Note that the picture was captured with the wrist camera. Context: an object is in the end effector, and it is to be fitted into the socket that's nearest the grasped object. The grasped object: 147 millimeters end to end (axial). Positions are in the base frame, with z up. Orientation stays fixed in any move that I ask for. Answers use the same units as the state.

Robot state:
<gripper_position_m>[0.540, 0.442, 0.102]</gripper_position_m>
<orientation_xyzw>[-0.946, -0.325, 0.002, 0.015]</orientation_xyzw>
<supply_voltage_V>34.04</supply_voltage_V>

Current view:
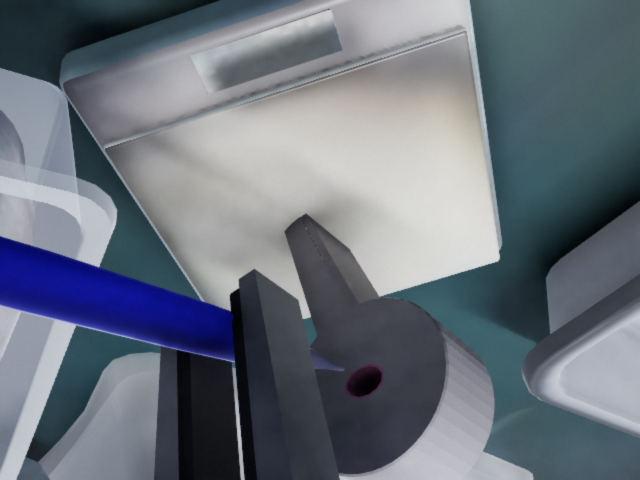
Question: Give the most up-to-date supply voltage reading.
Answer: 34.04 V
